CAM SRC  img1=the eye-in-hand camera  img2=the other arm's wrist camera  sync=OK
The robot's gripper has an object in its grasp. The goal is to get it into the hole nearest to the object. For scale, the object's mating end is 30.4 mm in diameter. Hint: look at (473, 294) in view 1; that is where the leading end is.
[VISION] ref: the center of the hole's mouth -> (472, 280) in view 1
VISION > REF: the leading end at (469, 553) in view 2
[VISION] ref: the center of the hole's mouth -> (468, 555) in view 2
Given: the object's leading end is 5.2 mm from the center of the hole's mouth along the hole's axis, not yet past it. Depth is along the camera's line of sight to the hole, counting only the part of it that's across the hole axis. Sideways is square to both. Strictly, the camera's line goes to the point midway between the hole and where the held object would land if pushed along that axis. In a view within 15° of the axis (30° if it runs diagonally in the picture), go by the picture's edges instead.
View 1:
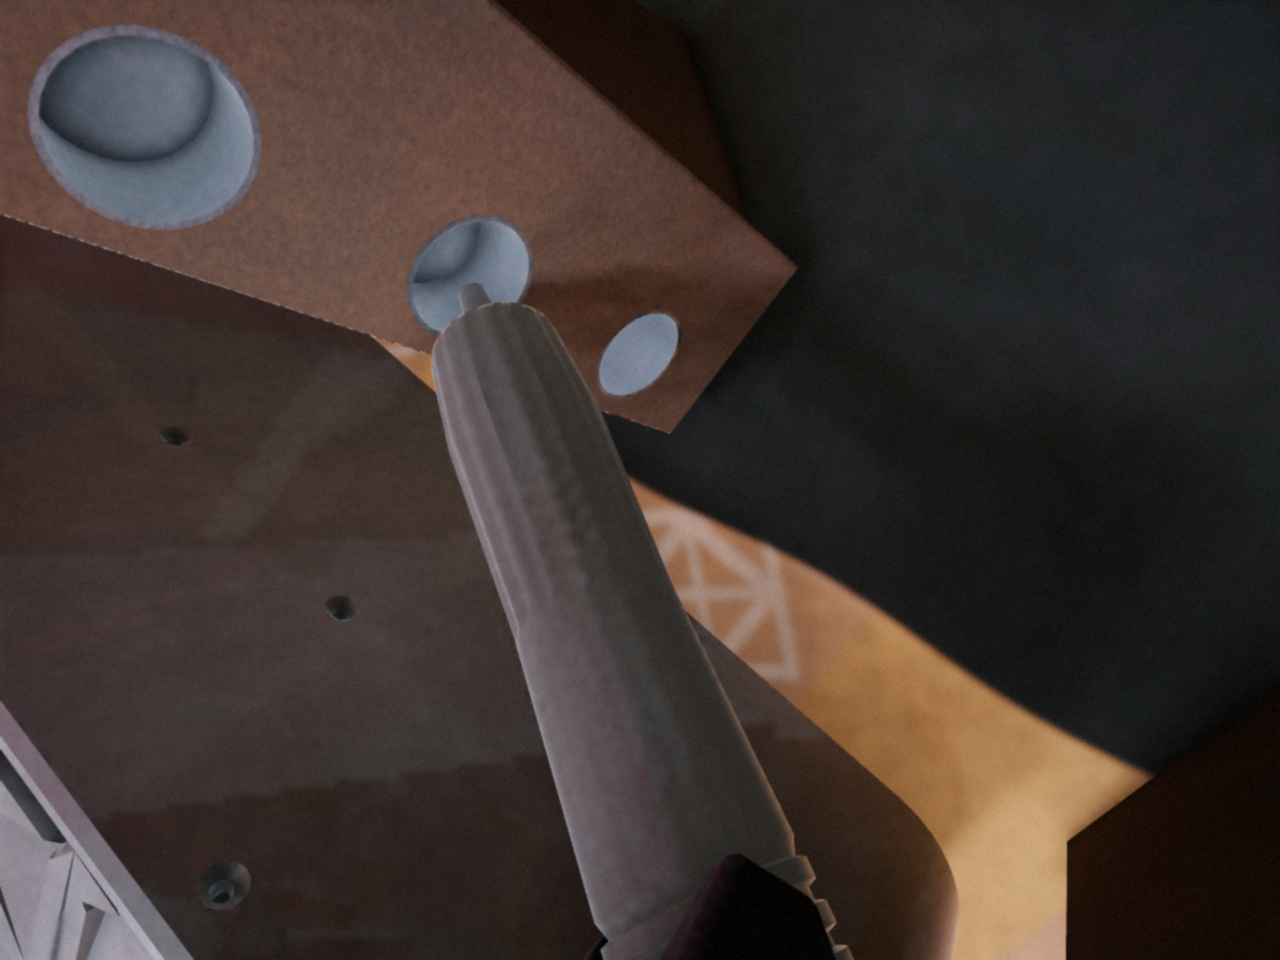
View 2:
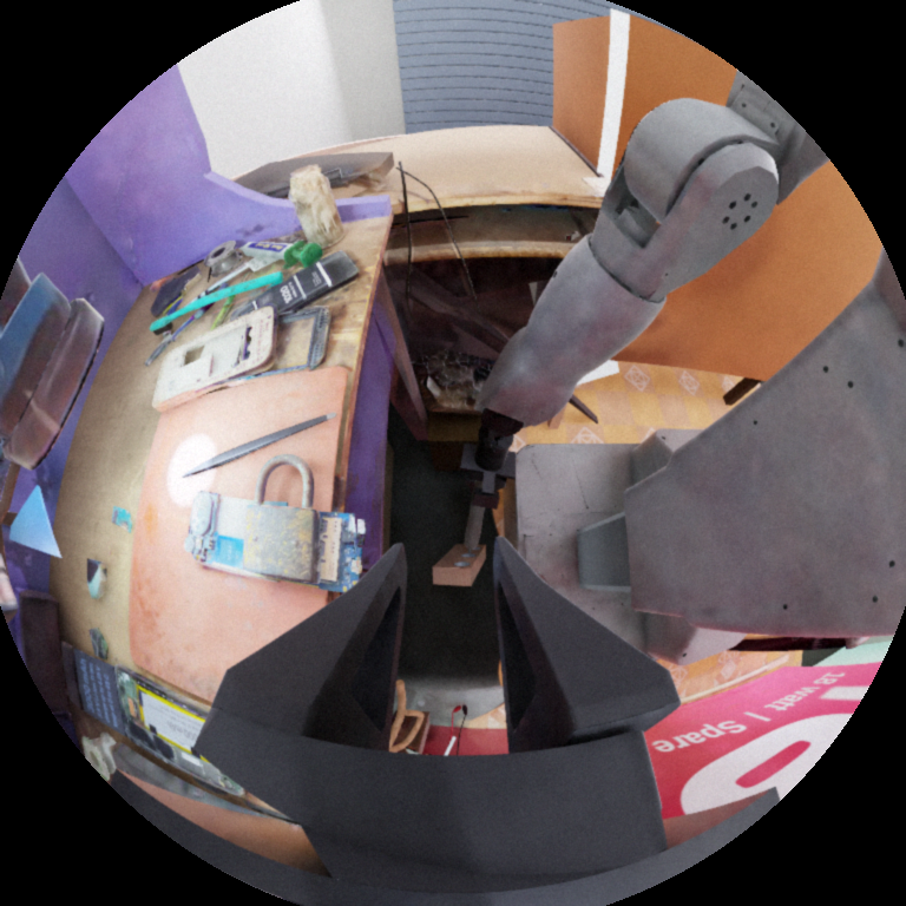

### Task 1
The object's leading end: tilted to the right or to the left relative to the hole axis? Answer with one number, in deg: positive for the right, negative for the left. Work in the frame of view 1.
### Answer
14.1

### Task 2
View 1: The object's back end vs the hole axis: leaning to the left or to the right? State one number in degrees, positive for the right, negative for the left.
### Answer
-14.1
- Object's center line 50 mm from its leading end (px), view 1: (530, 445)
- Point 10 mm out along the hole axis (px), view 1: (491, 301)
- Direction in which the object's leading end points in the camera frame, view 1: [-0.36, -0.77, 0.53]
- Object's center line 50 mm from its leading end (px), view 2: (473, 532)
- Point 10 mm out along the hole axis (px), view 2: (468, 551)
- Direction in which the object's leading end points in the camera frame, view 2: [-0.16, 0.98, 0.11]
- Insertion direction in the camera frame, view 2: [0.02, 1.00, -0.07]
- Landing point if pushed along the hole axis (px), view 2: (469, 555)
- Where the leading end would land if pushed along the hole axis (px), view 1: (463, 283)

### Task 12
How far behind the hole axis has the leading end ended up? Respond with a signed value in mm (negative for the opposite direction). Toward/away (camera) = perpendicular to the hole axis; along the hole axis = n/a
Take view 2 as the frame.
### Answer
-2.1

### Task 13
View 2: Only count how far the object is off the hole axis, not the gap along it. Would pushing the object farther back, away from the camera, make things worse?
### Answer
No

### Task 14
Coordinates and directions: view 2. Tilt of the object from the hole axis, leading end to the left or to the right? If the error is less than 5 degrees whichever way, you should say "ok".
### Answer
Left

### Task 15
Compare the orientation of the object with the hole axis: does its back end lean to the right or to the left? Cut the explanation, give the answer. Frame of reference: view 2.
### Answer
Right
